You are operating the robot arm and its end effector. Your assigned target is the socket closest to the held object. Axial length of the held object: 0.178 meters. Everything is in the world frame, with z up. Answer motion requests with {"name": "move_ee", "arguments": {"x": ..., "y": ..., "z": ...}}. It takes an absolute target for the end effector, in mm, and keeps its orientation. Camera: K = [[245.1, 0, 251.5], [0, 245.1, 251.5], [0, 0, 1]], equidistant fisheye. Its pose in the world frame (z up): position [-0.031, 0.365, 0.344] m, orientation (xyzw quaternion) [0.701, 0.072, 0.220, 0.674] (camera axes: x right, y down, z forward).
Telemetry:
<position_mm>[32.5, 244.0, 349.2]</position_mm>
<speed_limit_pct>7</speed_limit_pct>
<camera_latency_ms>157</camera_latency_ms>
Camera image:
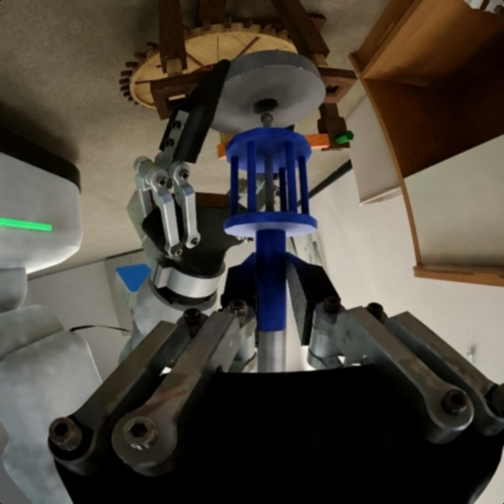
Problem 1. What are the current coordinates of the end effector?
[32.5, 244.0, 349.2]
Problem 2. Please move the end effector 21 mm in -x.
{"name": "move_ee", "arguments": {"x": 11.5, "y": 244.0, "z": 349.2}}
